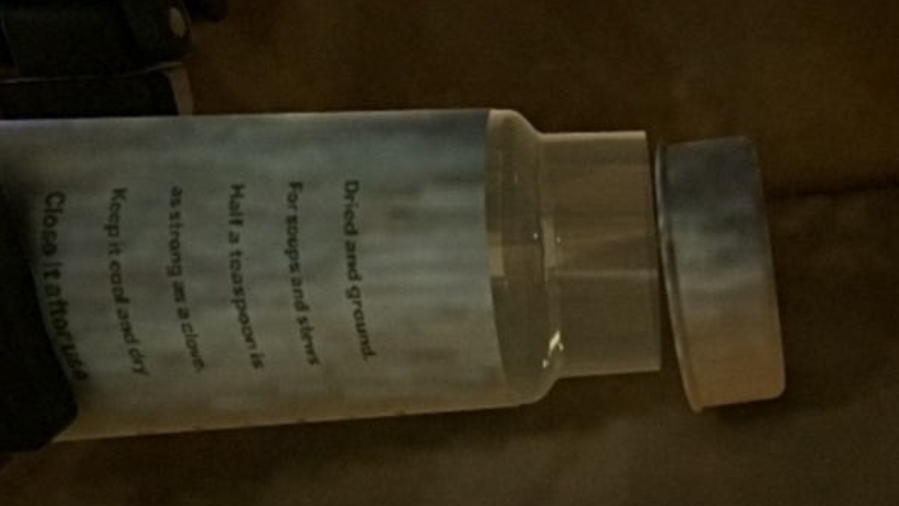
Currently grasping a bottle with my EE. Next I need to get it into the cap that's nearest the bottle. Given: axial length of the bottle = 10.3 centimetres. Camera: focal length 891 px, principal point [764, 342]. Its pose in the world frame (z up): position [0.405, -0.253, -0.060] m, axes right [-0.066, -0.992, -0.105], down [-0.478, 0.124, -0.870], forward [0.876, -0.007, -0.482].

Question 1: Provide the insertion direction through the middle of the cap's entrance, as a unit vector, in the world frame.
[0.00, -1.00, 0.00]
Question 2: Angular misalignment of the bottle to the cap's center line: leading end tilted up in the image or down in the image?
down
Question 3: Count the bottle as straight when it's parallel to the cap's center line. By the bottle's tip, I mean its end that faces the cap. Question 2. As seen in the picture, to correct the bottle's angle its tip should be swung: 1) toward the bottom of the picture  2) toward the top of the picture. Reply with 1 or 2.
2
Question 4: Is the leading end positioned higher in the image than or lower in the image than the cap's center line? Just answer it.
higher
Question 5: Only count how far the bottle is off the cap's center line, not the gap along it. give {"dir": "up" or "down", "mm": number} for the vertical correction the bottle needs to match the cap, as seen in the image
{"dir": "down", "mm": 4}
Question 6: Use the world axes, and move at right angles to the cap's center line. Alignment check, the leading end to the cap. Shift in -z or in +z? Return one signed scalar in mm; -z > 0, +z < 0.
3
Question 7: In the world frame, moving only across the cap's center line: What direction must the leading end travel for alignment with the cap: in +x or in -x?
-x
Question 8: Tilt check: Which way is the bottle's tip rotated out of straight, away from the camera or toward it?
The tip is rotated 8° away from the camera.
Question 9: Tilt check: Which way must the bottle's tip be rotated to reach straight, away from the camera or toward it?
The tip must be rotated 8° toward the camera.
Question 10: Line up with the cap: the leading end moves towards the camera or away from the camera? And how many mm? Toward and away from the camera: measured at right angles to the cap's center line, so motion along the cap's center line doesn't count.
Can't tell exactly from this view: somewhere between 12 mm towards and 1 mm away. A closer look or another angle would help.
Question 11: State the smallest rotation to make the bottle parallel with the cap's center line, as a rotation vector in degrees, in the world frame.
[-7, 0, -6]
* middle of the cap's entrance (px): [679, 278]
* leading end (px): [651, 252]
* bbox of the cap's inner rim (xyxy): [657, 145, 697, 407]
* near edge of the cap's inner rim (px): [667, 282]
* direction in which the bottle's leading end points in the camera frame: [0.99, -0.07, 0.16]
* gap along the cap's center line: 4 mm
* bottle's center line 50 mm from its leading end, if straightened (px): [323, 293]
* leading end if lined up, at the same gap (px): [654, 281]
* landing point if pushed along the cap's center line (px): [676, 249]
